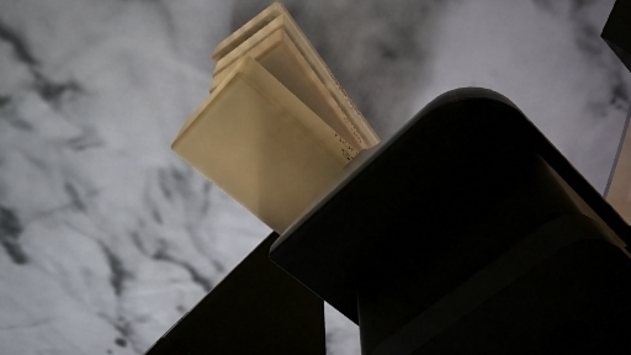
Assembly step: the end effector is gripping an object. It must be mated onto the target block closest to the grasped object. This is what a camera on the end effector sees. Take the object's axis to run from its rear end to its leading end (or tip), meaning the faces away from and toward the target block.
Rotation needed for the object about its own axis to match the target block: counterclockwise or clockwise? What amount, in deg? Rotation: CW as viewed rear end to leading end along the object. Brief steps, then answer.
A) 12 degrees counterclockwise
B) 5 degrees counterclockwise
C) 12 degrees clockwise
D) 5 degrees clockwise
Across its leading end, its midline runs from (214, 89) to (430, 273)
Matched to the target block, that would run from (237, 68) to (408, 287)
So it's rolled about 12° counterclockwise
=> C

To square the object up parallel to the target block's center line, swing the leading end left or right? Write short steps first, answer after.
Leading end at (331, 189)
10 mm back along its center line: (331, 209)
If it were straight, that would be at (334, 208)
The difference has a component of 3.4 px left
At about 4.22 px/mm, that's 3.4 / 4.22 = 0.8 mm
Its rear end leans asin(0.8 / 10) = 5° that way, so its leading end points right
=> left

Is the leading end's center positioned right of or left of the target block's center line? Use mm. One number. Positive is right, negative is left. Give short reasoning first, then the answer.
Leading end at (331, 189), target block at (326, 172)
Gap along the axis ≈ 13.0 mm
Pushed straight on, it lands at (327, 166)
Its miss has a component of 1.4 px right
Scale that way ≈ 3.65 px/mm
Offset = 1.4 / 3.65 = 0.4 mm
=> +0.4

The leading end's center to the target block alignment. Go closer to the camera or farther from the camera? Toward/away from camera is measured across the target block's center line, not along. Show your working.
Leading end at (331, 189), target block at (326, 172)
Gap along the axis ≈ 13.0 mm
Pushed straight on, it lands at (327, 166)
Its miss has a component of 5.5 px closer to the camera
Scale that way ≈ 3.27 px/mm
Offset = 5.5 / 3.27 = 1.7 mm
=> farther

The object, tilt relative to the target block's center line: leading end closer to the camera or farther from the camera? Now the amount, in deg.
0 degrees

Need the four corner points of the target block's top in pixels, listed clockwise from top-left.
(205, 93), (282, 37), (430, 240), (362, 280)

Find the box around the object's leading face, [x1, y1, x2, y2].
[182, 52, 465, 298]

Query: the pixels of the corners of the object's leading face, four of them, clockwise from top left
(248, 52), (465, 246), (397, 298), (182, 125)

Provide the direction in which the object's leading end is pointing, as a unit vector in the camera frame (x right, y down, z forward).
[0.02, -0.46, 0.89]

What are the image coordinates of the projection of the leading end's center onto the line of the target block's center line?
(330, 195)
